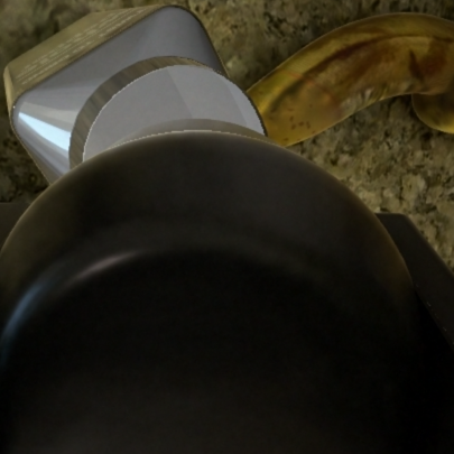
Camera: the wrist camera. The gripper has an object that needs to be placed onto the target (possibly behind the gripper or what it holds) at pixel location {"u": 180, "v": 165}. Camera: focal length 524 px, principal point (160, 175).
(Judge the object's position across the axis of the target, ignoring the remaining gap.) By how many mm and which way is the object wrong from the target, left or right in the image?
5.1 mm left

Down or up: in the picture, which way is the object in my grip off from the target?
down

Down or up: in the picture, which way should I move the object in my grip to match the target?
up

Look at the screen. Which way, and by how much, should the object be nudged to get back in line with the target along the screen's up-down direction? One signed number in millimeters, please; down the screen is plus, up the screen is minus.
-9.4 mm

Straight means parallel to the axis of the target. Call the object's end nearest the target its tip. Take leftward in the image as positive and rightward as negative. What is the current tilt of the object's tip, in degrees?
-20°
